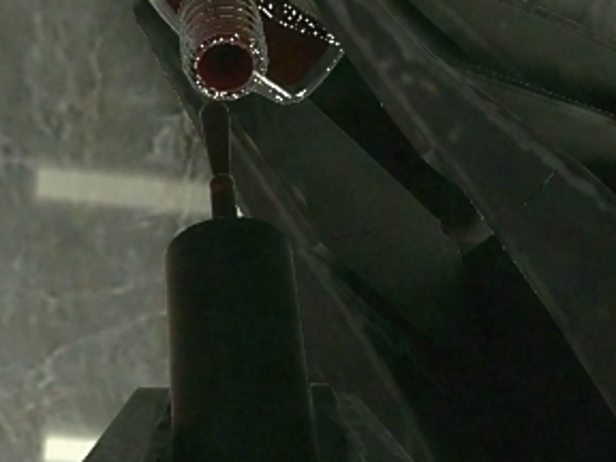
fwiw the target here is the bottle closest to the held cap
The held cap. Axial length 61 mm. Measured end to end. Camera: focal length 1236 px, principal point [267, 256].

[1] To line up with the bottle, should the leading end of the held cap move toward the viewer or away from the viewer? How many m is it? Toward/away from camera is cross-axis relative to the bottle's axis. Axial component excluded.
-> 0.0002 m toward

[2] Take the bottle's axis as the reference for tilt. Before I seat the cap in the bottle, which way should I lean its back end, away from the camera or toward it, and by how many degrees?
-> Toward the camera, by 10.2 degrees.

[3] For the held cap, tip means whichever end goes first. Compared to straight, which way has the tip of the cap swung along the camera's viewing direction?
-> Toward the camera
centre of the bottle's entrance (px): [225, 67]
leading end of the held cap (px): [214, 108]
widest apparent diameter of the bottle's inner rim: 54 px
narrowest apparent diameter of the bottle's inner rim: 46 px
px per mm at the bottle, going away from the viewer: 6.3
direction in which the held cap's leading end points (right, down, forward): [-0.09, -0.78, 0.62]
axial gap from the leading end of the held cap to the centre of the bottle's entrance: 0.0093 m
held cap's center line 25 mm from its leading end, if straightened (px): [221, 231]
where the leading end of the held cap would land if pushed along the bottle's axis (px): [212, 69]
